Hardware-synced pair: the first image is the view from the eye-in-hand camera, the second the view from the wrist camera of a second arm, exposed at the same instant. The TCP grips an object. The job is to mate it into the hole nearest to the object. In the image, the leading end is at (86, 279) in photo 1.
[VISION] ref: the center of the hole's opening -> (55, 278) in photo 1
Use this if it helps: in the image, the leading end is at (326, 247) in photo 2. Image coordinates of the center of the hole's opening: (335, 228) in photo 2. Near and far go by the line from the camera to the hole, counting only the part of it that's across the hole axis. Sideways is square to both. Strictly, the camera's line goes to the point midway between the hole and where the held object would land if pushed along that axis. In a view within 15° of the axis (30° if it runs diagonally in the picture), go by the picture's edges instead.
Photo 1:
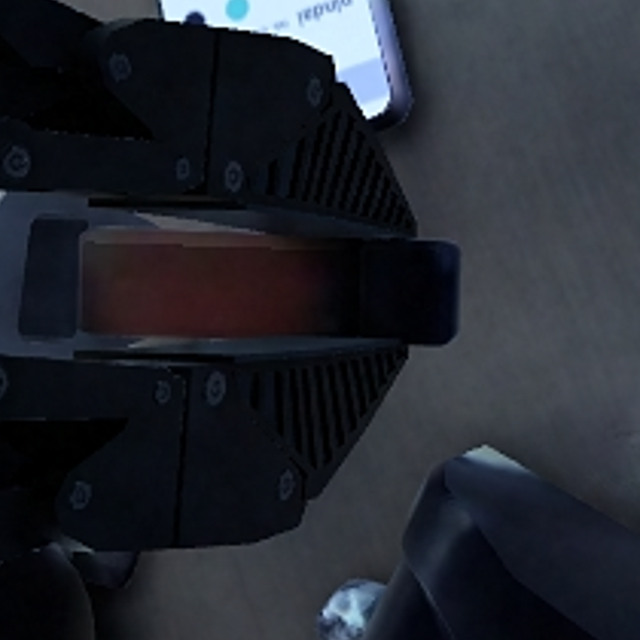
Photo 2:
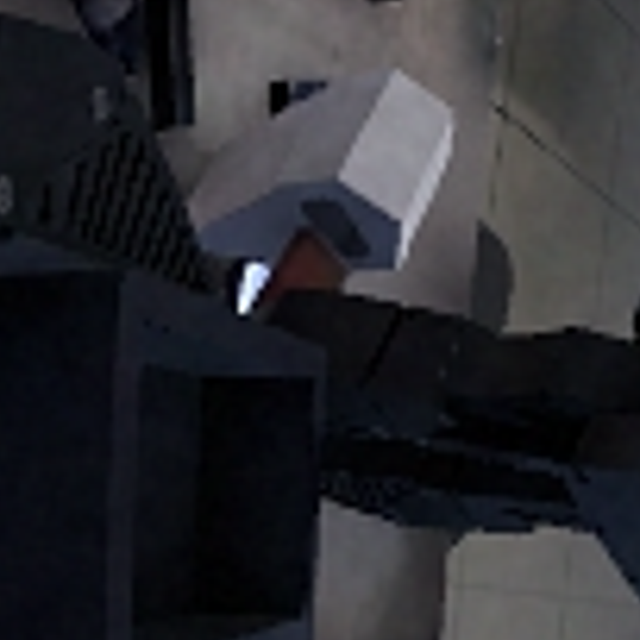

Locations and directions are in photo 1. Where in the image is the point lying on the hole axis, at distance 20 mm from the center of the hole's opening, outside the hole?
(136, 282)

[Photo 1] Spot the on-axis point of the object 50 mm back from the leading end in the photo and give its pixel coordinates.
(311, 288)

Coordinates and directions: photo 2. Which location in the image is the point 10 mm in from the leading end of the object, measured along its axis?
(311, 271)

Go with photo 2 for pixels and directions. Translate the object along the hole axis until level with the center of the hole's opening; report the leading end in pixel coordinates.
(335, 228)

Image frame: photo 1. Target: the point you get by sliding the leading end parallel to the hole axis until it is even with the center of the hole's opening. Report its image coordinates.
(56, 278)

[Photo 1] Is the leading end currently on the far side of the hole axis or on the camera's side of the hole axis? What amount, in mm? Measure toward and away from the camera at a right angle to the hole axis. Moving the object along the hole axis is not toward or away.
far side, 0.2 mm

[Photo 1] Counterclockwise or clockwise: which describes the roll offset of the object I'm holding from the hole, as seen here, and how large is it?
Counterclockwise, 7°.

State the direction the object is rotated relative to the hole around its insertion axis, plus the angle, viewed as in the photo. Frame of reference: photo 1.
counterclockwise, 7°

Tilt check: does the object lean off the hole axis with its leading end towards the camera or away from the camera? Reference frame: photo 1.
towards

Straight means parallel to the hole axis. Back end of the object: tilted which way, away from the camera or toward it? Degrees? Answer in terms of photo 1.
Away from the camera, 7°

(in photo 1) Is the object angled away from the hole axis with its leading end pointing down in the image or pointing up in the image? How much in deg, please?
down, 1°

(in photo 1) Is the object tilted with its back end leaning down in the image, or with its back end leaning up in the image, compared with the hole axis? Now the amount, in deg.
up, 1°
